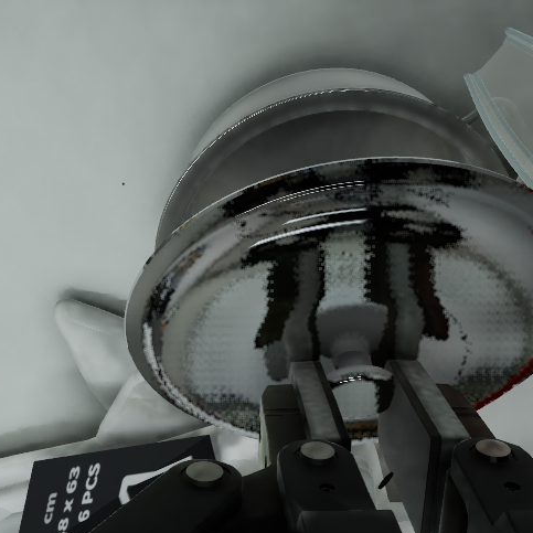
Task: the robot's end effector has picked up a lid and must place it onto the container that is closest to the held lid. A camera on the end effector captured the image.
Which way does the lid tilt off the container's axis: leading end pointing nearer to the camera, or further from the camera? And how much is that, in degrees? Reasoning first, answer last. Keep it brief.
Leading end at [346, 329]
10 mm back along its center line: [352, 366]
If it were straight, that would be at [352, 357]
The difference has a component of 10.7 px further from the camera
At about 3.7 px/mm, that's 10.7 / 3.7 = 2.9 mm
Its tail end leans asin(2.9 / 10) = 17° that way, so its leading end points nearer to the camera
Final answer: Nearer, 17°

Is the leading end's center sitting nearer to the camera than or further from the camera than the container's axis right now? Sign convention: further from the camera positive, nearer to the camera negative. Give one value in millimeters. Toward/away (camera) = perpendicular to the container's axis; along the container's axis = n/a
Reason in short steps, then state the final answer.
Leading end at [346, 329], container at [333, 267]
Gap along the axis ≈ 49.6 mm
Pushed straight on, it lands at [323, 220]
Its miss has a component of 47.6 px nearer to the camera
Scale that way ≈ 3.15 px/mm
Offset = 47.6 / 3.15 = 15.1 mm
Final answer: -15.1
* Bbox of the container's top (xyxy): [156, 87, 521, 401]
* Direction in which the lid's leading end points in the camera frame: [0.01, -0.82, 0.58]
